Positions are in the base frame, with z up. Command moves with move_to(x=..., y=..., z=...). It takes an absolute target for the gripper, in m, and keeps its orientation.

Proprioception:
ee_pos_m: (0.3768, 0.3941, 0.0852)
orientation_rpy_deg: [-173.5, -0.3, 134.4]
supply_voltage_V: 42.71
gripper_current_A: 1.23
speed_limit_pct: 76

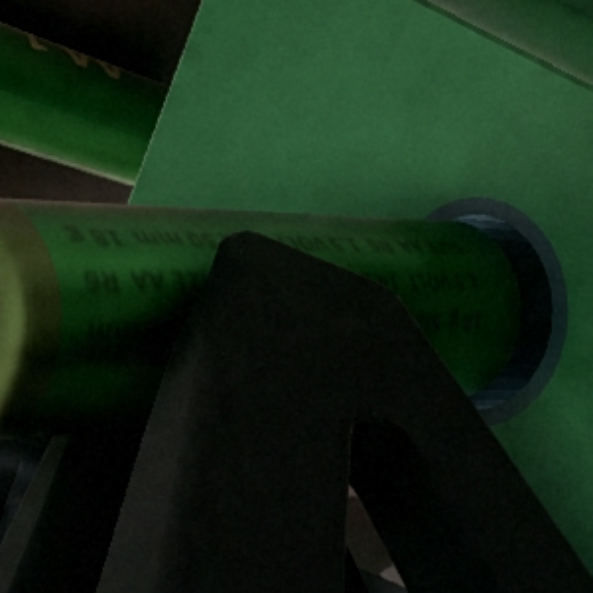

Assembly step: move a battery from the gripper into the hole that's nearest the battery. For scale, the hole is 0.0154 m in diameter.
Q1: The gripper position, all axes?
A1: (0.3768, 0.3941, 0.0852)
